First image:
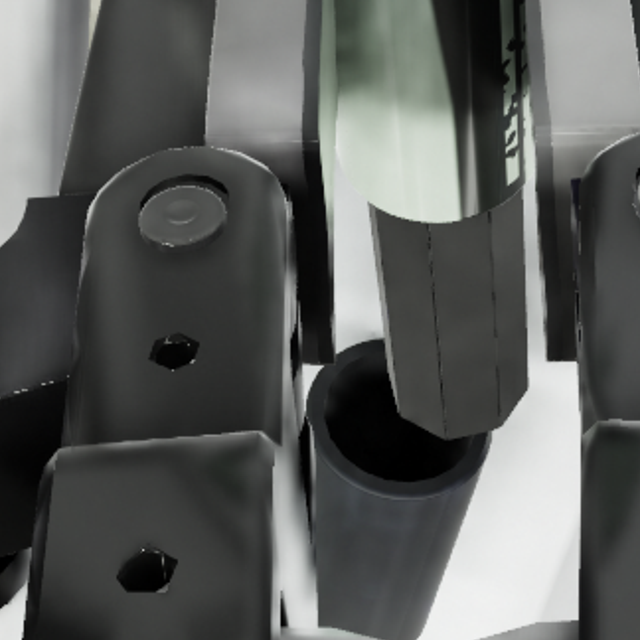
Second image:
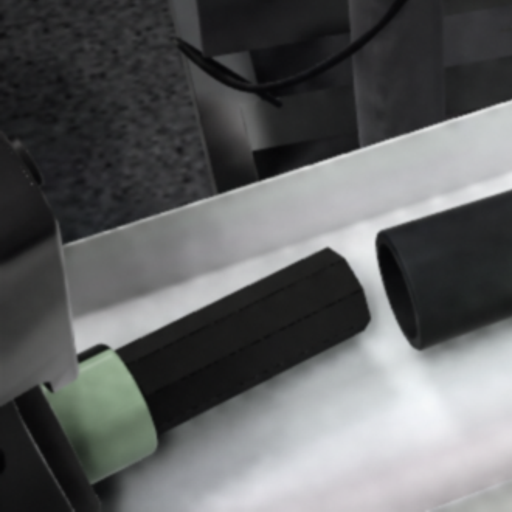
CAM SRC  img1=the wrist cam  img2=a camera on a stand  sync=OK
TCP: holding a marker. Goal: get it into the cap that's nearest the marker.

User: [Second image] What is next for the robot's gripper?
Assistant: Tilt the marker's rear end 7° toward the top of the picture and 9° to the far side, pivoting on its leading end. Shift the marker 2.9 mm toward the bottom of the picture and 3.8 mm to the near side. Then slide it straight in.
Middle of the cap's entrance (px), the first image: [400, 414]
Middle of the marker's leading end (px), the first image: [458, 379]
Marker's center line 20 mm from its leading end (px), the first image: [449, 258]
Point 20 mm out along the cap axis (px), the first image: [431, 299]
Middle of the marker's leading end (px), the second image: [346, 288]
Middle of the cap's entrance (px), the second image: [397, 291]
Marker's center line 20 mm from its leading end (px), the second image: [230, 346]
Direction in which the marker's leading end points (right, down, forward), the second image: [0.82, -0.41, 0.40]
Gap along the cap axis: 6.5 mm
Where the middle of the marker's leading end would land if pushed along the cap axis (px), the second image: [386, 275]
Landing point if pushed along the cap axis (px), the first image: [447, 415]

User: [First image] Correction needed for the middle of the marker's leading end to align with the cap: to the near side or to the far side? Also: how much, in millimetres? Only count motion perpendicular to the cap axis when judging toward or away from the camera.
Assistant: 1.5 mm to the near side

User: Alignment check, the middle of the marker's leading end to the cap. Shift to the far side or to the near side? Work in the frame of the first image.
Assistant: Near side
